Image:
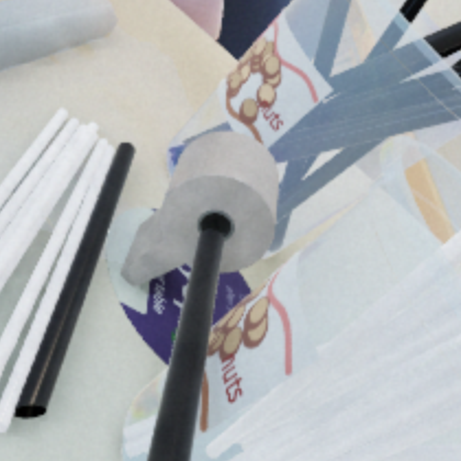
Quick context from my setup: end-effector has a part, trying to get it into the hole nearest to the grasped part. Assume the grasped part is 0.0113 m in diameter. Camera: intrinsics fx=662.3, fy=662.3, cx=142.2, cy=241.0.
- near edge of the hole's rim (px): (218, 213)
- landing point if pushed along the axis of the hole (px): (214, 225)
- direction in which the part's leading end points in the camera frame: [0.17, -0.43, 0.88]
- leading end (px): (210, 240)
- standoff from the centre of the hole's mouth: 12.6 mm

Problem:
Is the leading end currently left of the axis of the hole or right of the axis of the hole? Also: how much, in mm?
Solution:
left, 0.7 mm
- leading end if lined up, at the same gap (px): (212, 241)
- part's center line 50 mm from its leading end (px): (199, 298)
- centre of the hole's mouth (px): (215, 226)

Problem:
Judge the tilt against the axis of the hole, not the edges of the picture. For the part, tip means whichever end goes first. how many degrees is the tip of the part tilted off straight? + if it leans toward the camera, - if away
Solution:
-7°

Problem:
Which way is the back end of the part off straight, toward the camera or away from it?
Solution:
Toward the camera, by 7°.

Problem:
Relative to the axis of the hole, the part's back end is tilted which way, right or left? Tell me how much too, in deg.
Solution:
right, 1°
